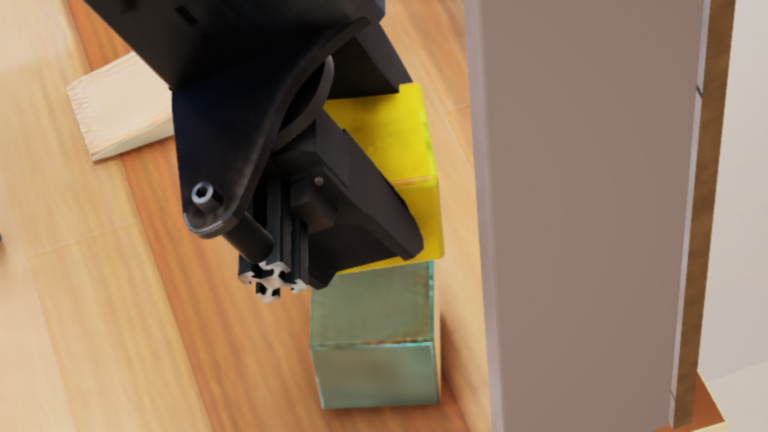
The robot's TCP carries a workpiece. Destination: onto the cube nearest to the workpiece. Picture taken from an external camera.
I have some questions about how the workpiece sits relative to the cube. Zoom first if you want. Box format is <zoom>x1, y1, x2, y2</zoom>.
<zoom>180, 40, 500, 360</zoom>
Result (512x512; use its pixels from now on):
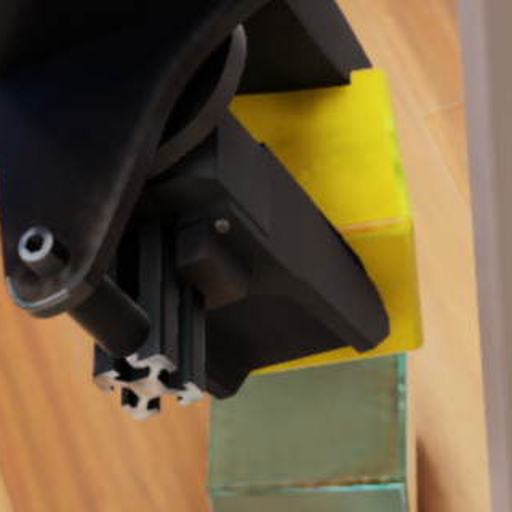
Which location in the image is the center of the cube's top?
(307, 402)
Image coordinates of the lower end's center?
(310, 287)
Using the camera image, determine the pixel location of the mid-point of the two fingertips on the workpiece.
(317, 248)
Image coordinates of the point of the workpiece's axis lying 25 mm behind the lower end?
(294, 175)
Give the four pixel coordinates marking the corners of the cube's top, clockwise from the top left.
(210, 324), (405, 315), (408, 484), (204, 492)
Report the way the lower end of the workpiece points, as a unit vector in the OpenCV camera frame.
[0.08, 0.60, 0.79]
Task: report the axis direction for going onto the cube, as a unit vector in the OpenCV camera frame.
[0.08, 0.60, 0.79]
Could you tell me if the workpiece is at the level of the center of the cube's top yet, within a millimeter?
No
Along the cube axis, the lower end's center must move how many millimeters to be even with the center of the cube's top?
24.1 mm
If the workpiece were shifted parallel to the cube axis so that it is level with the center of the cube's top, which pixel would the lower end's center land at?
(324, 385)
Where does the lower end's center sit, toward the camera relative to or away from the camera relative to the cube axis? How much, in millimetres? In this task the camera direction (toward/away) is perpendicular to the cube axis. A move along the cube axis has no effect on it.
Away, 2.6 mm
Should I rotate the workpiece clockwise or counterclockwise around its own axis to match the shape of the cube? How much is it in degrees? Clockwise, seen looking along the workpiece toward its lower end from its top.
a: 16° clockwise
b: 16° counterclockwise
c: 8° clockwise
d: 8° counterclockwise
c
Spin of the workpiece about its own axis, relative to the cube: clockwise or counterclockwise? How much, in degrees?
Counterclockwise, 8°
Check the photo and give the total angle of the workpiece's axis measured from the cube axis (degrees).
0°
